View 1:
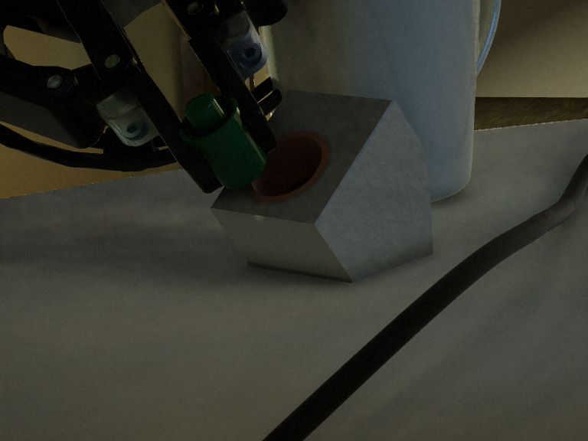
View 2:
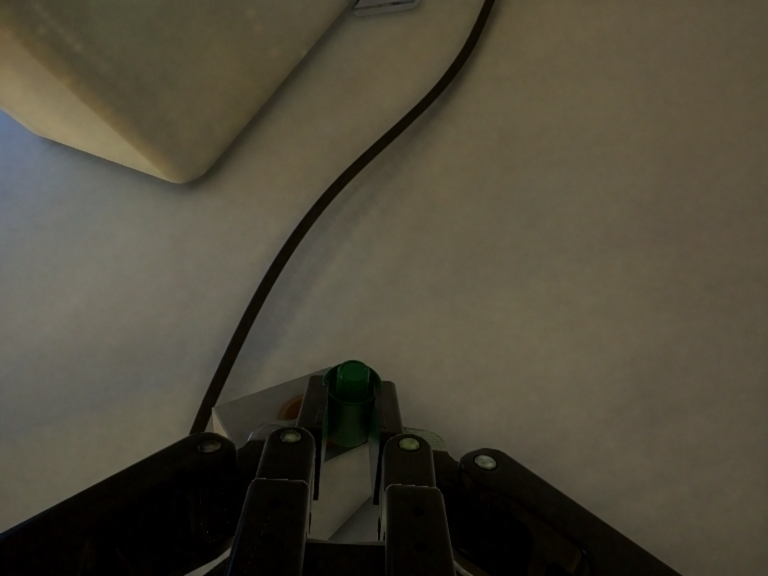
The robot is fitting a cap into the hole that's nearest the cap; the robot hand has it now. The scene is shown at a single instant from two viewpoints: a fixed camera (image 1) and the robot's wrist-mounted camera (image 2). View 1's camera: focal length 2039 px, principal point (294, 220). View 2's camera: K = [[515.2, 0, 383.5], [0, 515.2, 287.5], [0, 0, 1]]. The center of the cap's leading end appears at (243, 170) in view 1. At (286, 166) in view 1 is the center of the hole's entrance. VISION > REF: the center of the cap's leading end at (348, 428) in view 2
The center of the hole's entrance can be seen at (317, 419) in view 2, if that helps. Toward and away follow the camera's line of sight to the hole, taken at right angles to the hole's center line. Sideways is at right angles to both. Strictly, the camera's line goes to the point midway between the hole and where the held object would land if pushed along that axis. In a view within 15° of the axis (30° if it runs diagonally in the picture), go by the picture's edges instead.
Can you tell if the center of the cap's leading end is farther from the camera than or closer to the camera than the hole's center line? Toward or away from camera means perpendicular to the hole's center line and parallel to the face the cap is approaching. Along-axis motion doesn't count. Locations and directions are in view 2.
Closer

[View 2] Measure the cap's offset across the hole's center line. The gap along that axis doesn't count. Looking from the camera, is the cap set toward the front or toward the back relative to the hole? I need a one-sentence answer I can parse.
It is set toward the front.

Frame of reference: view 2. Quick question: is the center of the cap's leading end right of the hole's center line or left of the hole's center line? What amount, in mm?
10.9 mm right

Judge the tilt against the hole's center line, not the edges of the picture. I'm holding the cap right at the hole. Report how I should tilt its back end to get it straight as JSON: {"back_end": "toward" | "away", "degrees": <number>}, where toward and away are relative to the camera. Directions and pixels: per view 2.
{"back_end": "away", "degrees": 4}
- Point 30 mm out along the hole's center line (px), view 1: (239, 97)
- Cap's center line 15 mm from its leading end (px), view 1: (219, 134)
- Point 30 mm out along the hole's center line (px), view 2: (321, 351)
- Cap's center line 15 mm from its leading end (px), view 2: (351, 398)
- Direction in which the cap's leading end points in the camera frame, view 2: [-0.10, 0.81, 0.57]
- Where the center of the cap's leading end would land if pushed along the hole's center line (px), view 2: (347, 434)
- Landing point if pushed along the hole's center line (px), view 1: (248, 176)
